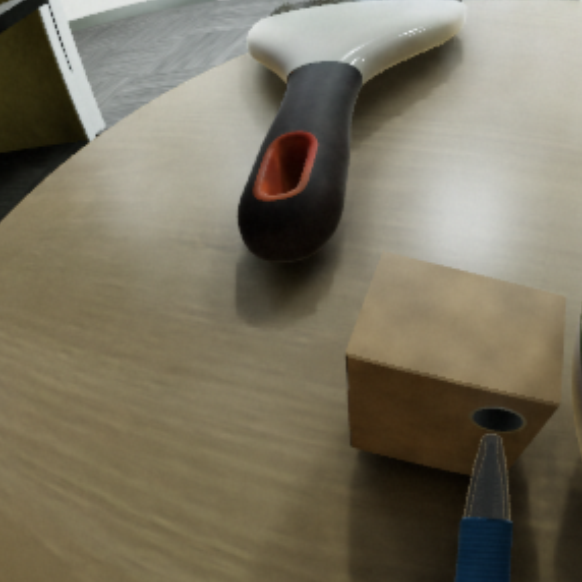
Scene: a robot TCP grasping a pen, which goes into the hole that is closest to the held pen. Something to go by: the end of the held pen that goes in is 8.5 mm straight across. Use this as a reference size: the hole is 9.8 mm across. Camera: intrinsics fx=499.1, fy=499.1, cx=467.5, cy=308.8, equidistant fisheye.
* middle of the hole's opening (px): [497, 420]
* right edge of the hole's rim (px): [522, 423]
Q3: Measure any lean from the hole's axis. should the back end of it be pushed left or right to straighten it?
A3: left
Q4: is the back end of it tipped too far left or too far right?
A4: right
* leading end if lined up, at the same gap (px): [496, 427]
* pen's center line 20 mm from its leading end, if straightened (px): [477, 532]
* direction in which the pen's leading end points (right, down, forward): [0.08, -0.88, 0.47]
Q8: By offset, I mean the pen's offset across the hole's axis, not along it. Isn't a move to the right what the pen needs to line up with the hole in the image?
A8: Yes
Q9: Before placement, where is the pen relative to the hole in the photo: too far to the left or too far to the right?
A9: It's too far to the left.
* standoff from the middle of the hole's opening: 1.7 mm
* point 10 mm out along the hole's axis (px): [490, 467]
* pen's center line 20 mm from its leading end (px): [484, 535]
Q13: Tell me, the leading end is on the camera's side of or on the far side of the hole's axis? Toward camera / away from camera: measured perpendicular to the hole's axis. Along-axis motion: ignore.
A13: far side
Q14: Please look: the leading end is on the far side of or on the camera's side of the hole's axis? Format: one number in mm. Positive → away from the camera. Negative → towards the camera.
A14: 4.0
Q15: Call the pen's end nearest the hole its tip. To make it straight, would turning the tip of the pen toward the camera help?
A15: No
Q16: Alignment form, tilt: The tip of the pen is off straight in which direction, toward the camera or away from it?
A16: The tip is off straight by 10.8° toward the camera.
